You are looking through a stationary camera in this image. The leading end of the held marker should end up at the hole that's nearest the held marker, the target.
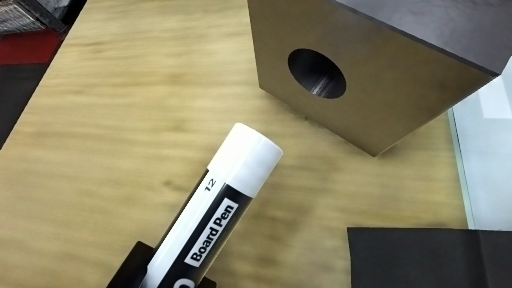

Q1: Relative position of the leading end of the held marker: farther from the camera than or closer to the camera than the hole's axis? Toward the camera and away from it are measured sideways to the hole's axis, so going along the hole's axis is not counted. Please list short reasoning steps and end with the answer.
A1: Leading end at (260, 137), hole at (315, 75)
Gap along the axis ≈ 28.1 mm
Pushed straight in, it lands at (307, 74)
Its miss has a component of 3.8 px farther from the camera
Scale that way ≈ 1.63 px/mm
Offset = 3.8 / 1.63 = 2.3 mm
Answer: Farther
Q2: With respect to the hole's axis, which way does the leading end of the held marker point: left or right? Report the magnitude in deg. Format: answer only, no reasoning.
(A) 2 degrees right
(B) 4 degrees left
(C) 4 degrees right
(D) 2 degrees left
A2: B
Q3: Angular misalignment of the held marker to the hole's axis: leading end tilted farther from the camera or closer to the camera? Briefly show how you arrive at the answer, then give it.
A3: Leading end at (260, 137)
50 mm back along its center line: (171, 273)
If it were straight, that would be at (155, 273)
The difference has a component of 8.2 px farther from the camera
At about 1.53 px/mm, that's 8.2 / 1.53 = 5.4 mm
Its back end leans asin(5.4 / 50) = 6° that way, so its leading end points closer to the camera
Answer: Closer
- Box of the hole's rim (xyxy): [287, 48, 346, 98]
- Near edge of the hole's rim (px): (329, 58)
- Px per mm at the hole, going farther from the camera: 1.7
